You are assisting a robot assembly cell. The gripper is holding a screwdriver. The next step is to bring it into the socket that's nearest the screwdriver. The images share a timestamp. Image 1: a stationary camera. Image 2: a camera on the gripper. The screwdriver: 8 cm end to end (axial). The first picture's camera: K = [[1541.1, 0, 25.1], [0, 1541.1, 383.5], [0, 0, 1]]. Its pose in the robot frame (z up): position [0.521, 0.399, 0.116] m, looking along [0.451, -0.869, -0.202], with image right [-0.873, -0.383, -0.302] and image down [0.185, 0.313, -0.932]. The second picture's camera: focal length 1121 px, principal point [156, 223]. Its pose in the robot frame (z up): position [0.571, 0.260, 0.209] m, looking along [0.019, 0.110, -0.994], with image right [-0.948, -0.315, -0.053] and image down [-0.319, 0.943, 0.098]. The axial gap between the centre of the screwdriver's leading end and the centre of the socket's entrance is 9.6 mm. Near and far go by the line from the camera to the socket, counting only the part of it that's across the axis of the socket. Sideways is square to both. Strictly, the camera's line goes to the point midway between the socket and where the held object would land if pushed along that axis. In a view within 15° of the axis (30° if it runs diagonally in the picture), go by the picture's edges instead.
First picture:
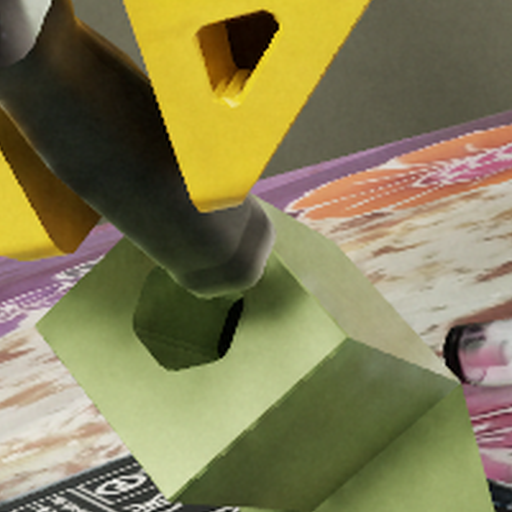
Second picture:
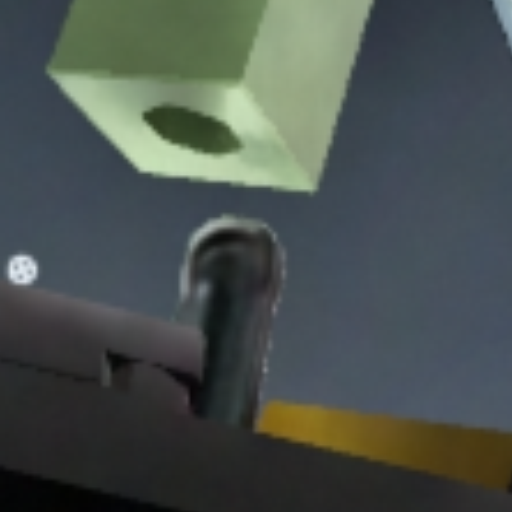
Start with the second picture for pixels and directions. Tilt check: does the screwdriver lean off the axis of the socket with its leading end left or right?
Left

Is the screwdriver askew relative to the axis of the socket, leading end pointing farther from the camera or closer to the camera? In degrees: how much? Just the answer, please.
6° farther

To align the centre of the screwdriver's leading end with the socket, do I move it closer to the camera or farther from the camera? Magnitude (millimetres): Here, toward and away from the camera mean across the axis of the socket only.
2 mm farther

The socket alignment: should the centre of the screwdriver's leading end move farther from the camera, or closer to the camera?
Farther

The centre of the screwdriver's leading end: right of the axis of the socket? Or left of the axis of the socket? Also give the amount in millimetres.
8 mm right

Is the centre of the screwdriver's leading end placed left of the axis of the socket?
No

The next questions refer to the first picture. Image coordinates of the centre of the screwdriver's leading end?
[226, 251]

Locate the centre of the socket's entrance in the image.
[187, 312]

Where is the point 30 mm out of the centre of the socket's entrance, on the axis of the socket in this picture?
[42, 262]

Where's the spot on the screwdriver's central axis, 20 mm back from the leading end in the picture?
[152, 176]

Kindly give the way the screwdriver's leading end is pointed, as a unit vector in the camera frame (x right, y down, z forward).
[0.40, 0.21, 0.89]

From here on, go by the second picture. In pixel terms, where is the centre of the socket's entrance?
[192, 131]

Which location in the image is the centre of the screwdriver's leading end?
[241, 229]

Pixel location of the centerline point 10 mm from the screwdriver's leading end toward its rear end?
[224, 319]

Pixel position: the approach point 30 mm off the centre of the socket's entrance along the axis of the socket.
[102, 396]

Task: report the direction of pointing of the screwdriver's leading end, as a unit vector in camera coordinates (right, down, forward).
[0.21, -0.89, 0.40]

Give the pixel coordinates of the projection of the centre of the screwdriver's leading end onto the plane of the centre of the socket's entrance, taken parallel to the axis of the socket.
[267, 146]

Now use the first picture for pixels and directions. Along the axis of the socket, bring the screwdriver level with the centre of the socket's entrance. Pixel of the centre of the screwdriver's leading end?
[263, 268]

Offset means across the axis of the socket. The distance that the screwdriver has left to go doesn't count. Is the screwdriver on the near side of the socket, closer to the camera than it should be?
Yes
